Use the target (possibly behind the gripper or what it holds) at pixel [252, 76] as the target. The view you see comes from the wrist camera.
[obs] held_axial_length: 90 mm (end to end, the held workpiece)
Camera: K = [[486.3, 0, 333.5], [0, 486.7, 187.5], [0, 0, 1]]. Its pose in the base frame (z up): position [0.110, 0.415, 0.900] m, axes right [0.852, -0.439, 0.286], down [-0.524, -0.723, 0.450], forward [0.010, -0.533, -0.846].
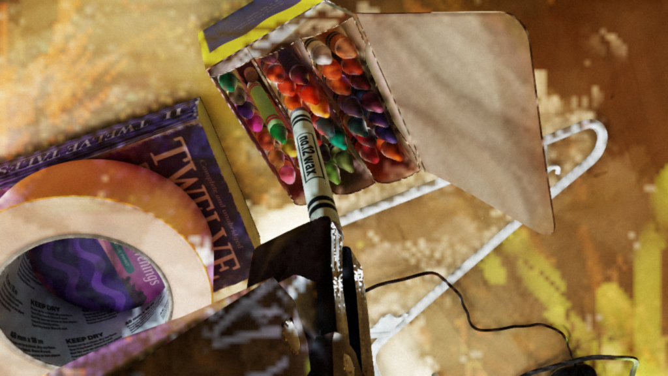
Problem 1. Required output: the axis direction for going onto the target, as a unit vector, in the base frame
[0.00, 0.00, -1.00]
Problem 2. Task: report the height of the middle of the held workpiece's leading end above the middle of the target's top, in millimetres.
97.0 mm
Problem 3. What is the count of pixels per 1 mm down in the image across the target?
1.7
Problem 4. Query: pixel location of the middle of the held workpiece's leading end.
(299, 115)
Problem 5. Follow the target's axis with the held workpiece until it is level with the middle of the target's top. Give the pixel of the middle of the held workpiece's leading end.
(260, 59)
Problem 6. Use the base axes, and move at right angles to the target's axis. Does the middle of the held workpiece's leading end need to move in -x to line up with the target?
Yes
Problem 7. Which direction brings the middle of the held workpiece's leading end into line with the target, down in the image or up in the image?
Down
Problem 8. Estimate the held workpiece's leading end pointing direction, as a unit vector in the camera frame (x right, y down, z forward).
[-0.15, -0.51, 0.84]
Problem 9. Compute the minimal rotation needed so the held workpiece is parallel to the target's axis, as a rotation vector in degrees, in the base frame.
[1, 9, 0]
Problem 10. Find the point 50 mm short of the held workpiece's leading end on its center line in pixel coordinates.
(314, 178)
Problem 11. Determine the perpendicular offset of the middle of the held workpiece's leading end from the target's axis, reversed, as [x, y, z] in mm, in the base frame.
[-9.3, -5.4, 0.0]
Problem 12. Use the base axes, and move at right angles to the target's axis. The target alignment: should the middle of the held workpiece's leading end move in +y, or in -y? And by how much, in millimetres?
-y, 5.4 mm
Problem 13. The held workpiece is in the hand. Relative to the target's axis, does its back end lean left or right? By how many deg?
Left, 8.0 degrees
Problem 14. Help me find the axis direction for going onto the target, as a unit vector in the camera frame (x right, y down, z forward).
[-0.29, -0.45, 0.85]
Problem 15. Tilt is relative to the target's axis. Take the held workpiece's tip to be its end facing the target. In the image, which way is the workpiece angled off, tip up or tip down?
Tip up
